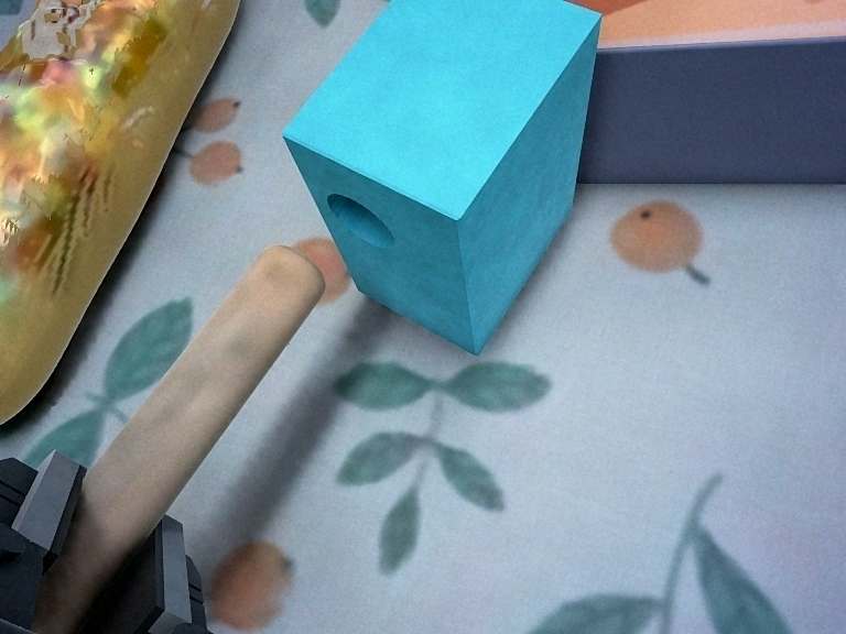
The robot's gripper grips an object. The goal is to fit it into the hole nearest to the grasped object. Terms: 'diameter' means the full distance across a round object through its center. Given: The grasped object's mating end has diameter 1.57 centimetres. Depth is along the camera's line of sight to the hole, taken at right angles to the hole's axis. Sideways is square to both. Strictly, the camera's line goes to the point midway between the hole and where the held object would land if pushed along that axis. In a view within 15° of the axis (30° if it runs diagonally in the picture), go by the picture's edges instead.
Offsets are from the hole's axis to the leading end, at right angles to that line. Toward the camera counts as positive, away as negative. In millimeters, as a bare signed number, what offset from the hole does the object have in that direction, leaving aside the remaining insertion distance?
-6.9
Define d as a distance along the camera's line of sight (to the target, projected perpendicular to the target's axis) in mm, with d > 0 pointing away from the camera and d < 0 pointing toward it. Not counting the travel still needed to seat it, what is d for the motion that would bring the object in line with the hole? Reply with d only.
-6.9
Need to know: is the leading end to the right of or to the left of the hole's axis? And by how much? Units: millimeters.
Left, 5.0 mm
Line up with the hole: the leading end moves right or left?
Right
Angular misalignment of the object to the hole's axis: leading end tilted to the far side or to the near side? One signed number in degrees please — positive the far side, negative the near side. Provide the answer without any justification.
+4
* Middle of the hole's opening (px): (361, 222)
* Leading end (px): (304, 258)
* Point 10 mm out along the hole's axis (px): (333, 258)
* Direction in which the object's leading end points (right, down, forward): [0.51, -0.79, 0.33]
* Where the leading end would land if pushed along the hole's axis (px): (336, 216)
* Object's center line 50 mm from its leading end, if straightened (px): (152, 456)
